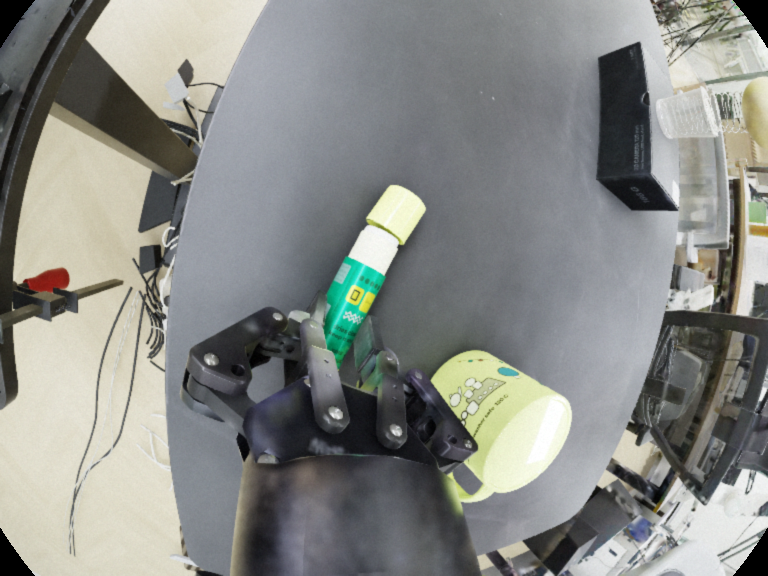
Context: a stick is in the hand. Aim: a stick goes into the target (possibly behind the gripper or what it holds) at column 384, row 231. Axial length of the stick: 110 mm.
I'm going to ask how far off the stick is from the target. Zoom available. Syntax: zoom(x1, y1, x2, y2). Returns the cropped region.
zoom(240, 180, 440, 380)
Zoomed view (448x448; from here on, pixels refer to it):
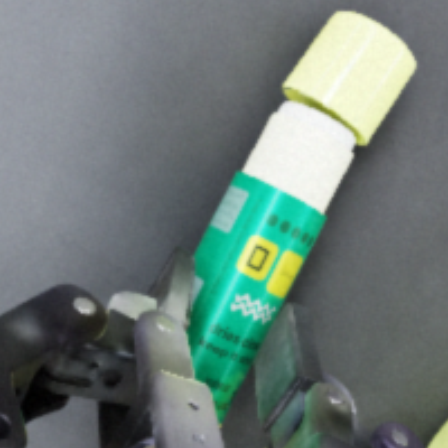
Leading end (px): (320, 121)
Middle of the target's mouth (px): (323, 116)
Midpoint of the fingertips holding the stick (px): (224, 306)
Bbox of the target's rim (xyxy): [285, 89, 362, 142]
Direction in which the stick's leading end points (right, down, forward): [0.45, -0.89, 0.06]
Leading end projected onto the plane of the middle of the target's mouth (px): (323, 115)
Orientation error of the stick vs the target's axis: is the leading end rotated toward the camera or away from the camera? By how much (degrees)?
Away, 2 deg
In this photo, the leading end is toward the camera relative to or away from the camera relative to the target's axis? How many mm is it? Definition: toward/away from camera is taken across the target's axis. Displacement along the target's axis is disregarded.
Unclear from this view: probably between 5.0 mm toward and 10.0 mm away. A closer look or another angle would help.
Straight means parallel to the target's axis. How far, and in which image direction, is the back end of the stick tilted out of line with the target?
6° to the right
